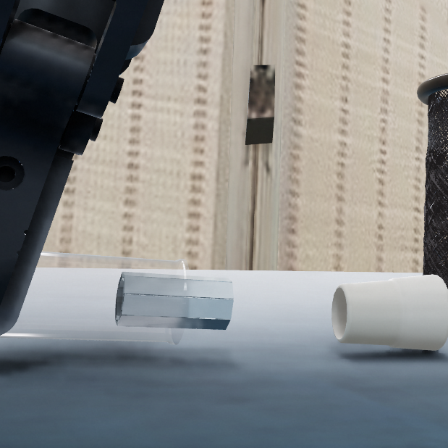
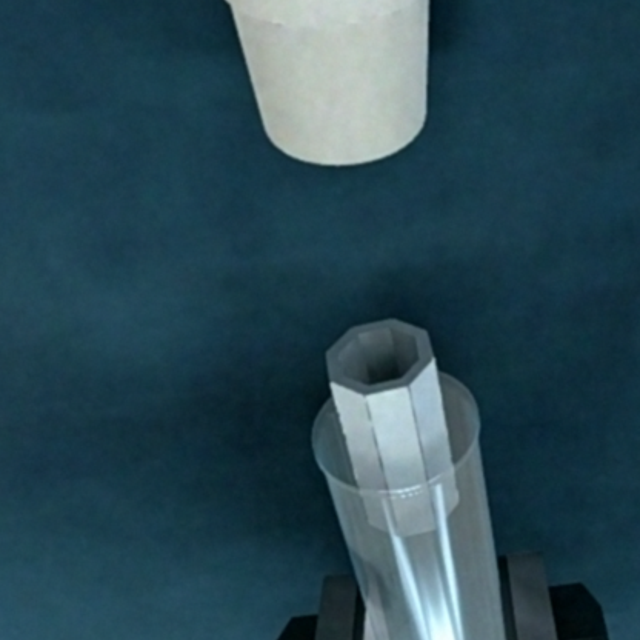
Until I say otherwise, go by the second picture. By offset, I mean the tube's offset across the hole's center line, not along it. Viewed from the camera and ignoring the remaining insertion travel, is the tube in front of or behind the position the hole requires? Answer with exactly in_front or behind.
in_front
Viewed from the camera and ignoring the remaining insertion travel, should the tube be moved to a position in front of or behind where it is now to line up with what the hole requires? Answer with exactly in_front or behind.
behind
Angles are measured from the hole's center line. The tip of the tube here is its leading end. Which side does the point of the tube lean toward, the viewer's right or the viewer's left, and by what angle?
The viewer's left, 4°
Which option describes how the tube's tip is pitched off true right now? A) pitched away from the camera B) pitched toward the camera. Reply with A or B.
A
